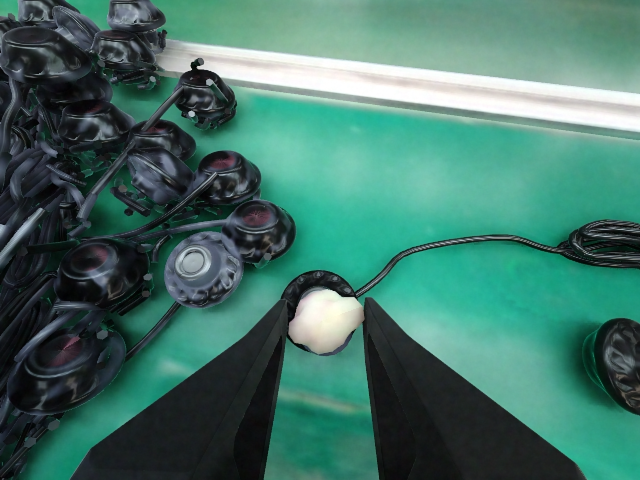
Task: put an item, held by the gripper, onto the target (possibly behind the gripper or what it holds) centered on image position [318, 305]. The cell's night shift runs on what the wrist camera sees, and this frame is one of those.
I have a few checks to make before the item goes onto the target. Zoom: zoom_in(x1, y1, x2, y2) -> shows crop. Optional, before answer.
zoom_in(240, 250, 390, 400)
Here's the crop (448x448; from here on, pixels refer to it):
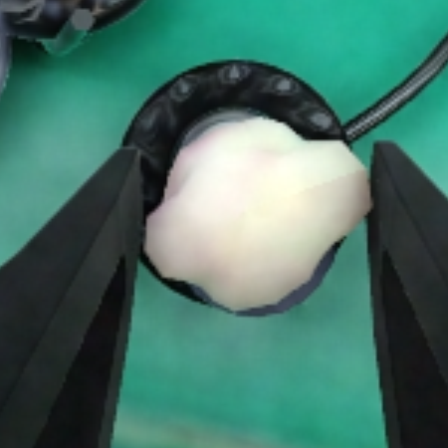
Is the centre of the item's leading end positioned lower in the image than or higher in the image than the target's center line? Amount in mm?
8.8 mm lower
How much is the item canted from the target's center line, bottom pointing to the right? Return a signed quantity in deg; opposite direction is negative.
0
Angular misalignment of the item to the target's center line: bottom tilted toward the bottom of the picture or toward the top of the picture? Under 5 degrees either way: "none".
none
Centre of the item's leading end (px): (253, 226)
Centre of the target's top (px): (233, 167)
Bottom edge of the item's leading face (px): (254, 318)
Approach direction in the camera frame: [0.02, 0.37, 0.93]
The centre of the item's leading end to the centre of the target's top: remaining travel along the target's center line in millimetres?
Hard to tell from nearly end-on: about 0 to 9 mm. A look from the side would help.
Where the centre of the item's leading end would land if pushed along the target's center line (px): (253, 226)
